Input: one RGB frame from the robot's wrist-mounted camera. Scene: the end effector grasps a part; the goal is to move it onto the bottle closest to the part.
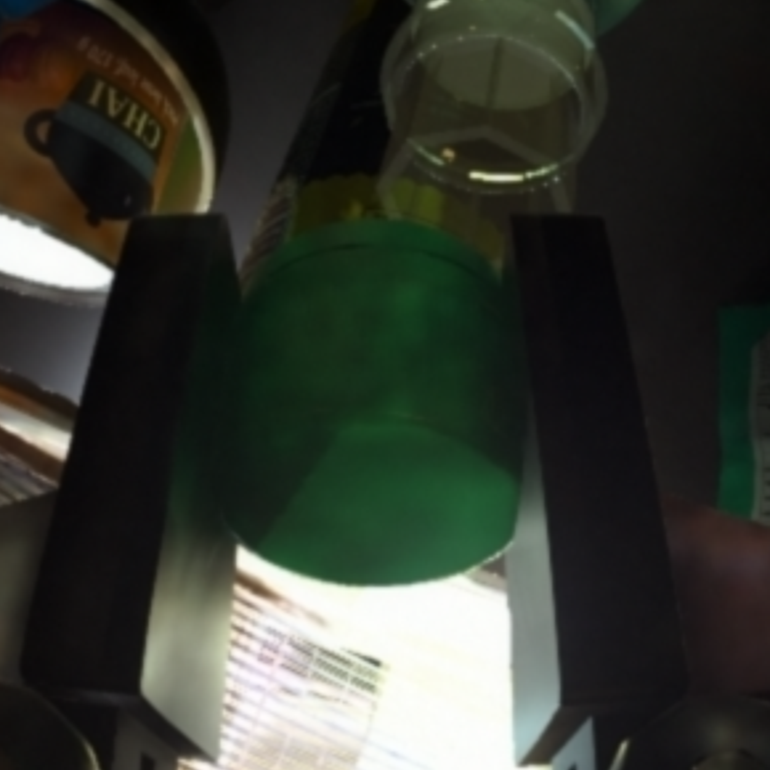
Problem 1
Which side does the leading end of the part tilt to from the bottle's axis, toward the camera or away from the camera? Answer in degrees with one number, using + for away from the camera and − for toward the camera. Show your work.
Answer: If it were straight, the part would be seen about 53° from end-on
It's seen about 44° from end-on
Its tail end leans 53 - 44 = 9° toward the camera, so its leading end points away from the camera
Answer: +9

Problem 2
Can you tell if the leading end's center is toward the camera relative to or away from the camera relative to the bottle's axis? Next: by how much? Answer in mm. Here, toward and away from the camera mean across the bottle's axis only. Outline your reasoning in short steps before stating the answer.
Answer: Leading end at (377, 328), bottle at (474, 204)
Gap along the axis ≈ 17.3 mm
Pushed straight on, it lands at (410, 196)
Its miss has a component of 5.6 px away from the camera
Scale that way ≈ 7.17 px/mm
Offset = 5.6 / 7.17 = 0.8 mm
Answer: 0.8 mm away
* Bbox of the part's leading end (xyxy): [239, 217, 515, 416]
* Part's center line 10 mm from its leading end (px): (373, 414)
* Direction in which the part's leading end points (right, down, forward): [0.05, -0.68, 0.73]
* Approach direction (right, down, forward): [0.21, -0.75, 0.62]
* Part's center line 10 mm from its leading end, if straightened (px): (353, 422)
